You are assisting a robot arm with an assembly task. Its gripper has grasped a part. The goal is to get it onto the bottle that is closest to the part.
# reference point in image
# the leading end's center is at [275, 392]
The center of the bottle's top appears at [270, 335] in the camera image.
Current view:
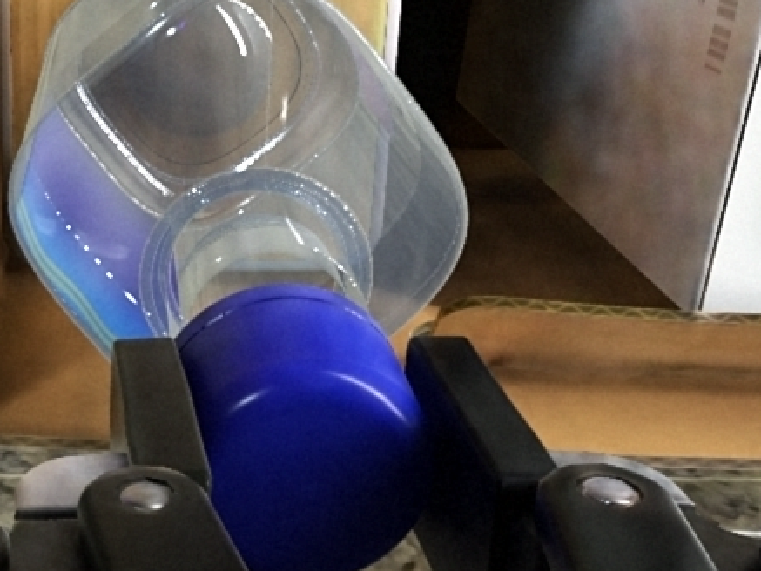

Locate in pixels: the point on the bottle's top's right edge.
[369, 310]

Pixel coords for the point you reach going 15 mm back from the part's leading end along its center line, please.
[296, 456]

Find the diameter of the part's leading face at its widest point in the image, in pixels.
246

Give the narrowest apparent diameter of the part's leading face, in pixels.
208

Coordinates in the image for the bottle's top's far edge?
[292, 423]

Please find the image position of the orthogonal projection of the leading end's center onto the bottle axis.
[273, 348]

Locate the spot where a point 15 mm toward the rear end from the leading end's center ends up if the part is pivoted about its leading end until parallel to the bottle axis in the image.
[288, 446]

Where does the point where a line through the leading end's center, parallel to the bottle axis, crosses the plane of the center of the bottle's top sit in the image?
[272, 379]

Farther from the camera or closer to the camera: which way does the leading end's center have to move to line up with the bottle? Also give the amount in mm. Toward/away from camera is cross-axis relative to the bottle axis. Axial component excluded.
5.9 mm closer

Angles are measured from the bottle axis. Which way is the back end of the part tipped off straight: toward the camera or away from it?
The back end is tipped away from the camera.

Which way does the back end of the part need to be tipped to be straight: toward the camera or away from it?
The back end needs to be tipped toward the camera.

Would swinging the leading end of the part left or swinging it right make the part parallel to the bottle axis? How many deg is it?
2° right

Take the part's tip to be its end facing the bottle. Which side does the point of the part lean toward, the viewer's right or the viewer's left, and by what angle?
The viewer's left, 2°
